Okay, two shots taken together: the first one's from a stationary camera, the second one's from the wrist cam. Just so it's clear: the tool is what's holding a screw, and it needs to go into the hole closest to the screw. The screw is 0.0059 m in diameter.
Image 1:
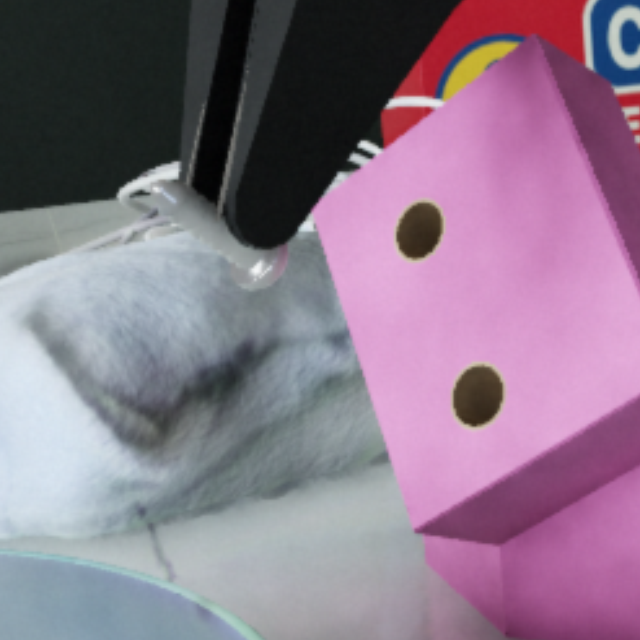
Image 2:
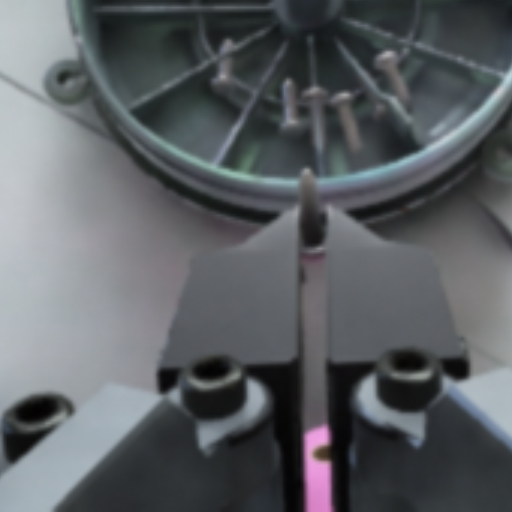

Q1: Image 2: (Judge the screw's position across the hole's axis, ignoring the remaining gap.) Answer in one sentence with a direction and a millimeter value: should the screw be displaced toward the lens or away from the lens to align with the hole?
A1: It should be displaced 6.2 mm away from the lens.

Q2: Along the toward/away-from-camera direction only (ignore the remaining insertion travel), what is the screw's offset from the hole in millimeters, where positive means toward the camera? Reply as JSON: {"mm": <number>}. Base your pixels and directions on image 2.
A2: {"mm": 6.2}

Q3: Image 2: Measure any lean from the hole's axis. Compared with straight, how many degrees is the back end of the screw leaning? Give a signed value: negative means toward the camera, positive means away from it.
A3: -13°

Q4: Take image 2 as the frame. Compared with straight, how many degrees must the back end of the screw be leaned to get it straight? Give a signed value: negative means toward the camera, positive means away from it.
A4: +13°

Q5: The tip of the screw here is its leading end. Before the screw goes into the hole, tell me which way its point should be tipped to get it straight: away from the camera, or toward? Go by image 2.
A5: Toward
